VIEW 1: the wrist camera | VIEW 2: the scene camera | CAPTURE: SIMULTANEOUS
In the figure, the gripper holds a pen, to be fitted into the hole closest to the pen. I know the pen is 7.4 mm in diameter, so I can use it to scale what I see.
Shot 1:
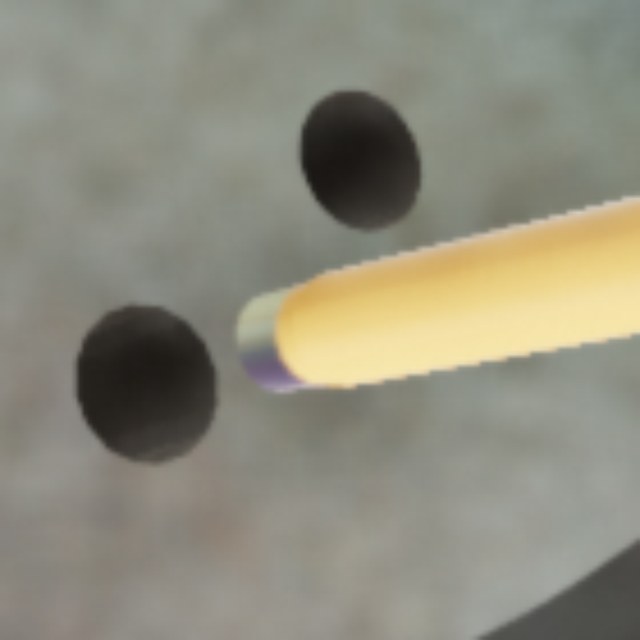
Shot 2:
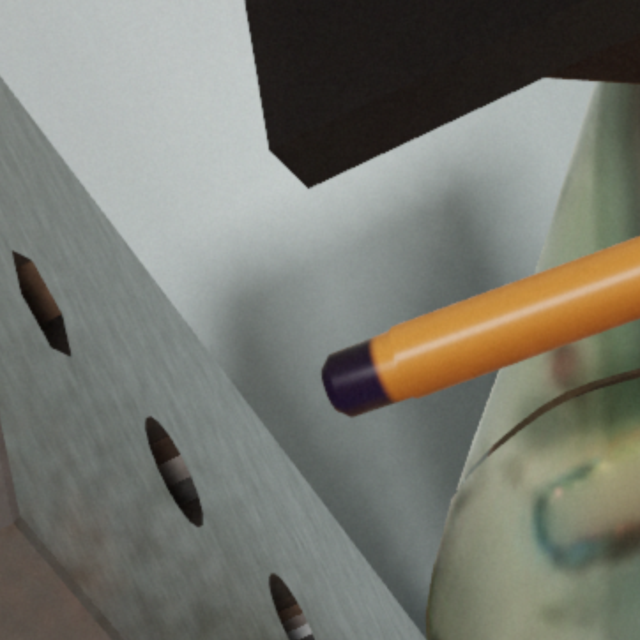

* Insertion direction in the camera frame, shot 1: [-0.55, 0.24, 0.80]
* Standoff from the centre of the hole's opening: 17.6 mm
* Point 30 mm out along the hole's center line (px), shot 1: [375, 304]
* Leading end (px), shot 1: [264, 344]
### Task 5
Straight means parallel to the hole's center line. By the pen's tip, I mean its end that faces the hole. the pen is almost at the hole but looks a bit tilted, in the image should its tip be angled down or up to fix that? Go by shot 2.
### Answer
its tip should be angled down.
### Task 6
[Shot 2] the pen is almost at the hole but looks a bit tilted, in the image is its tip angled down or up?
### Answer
its tip is angled up.
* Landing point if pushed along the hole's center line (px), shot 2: [170, 465]
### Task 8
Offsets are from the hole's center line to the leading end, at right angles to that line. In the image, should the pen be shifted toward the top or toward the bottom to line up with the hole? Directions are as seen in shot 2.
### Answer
Toward the bottom
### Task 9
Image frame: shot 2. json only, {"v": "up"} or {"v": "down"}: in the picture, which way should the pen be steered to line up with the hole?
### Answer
{"v": "down"}
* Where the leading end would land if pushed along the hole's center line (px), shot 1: [139, 388]
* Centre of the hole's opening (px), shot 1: [147, 383]
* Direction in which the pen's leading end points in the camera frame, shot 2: [-0.90, 0.32, 0.28]
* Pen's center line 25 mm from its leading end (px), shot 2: [570, 302]
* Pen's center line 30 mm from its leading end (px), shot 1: [577, 277]
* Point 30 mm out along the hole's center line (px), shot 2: [448, 341]
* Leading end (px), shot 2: [330, 389]
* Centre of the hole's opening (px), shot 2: [174, 471]
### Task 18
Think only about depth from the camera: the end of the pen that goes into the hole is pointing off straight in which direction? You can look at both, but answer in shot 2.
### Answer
Away from the camera
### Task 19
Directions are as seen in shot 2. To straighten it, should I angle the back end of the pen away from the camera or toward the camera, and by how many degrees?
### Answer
Away from the camera, 3 degrees
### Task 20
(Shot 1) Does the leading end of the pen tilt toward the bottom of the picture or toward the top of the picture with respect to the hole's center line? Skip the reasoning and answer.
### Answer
Up
